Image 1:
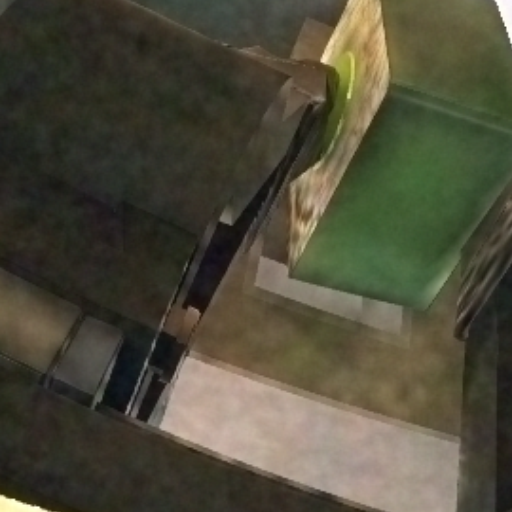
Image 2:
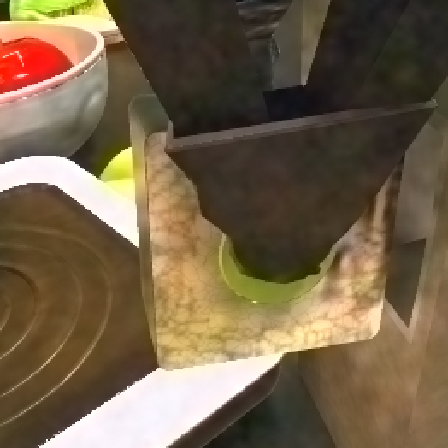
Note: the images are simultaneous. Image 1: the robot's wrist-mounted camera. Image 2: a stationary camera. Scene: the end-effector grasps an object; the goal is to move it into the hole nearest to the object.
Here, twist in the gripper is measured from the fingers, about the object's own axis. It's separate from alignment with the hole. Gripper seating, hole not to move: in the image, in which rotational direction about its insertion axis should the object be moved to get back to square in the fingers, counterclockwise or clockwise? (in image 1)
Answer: Clockwise
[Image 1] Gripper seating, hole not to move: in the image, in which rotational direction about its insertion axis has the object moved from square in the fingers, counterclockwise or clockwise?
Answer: Counterclockwise
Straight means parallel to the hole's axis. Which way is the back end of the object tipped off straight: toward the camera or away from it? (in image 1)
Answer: The back end is tipped toward the camera.
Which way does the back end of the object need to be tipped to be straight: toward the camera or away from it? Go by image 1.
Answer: The back end needs to be tipped away from the camera.
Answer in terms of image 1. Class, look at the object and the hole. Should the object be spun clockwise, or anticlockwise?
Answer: clockwise
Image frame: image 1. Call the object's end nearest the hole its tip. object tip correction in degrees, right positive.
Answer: 3
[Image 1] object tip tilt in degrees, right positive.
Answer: -3
